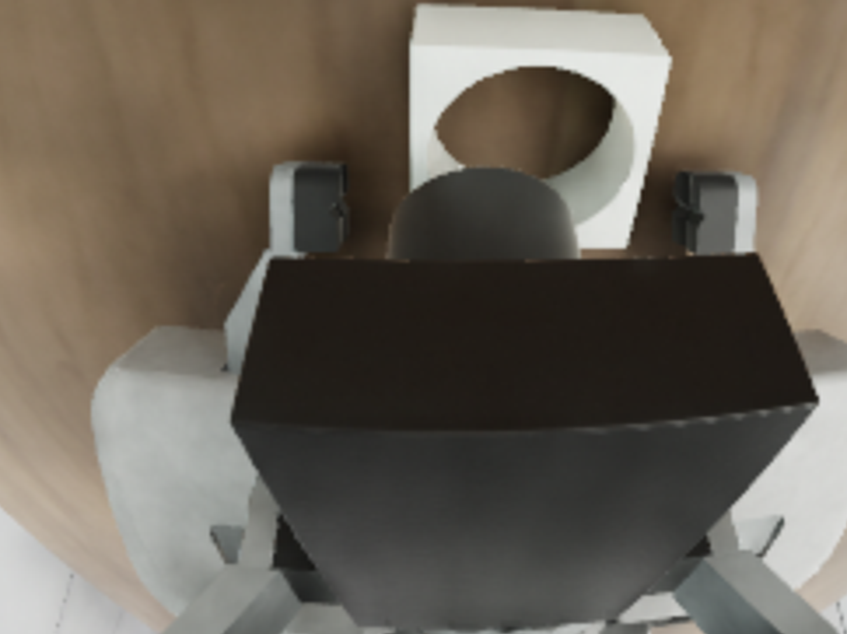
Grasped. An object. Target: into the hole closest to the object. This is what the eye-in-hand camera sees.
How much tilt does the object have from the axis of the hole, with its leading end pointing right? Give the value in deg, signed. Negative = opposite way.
0

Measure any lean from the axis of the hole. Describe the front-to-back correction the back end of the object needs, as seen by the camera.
Leaning toward the camera

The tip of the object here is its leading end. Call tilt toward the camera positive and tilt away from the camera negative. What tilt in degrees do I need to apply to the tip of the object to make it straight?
-3°

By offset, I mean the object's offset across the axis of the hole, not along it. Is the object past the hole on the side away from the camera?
Yes

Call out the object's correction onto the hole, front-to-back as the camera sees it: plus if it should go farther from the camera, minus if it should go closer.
-10.3 mm
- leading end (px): (482, 237)
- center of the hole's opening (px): (532, 159)
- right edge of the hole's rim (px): (635, 148)
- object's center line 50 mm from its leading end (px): (493, 479)
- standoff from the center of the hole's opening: 9.6 mm
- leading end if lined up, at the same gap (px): (537, 190)
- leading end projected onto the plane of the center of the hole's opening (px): (480, 205)
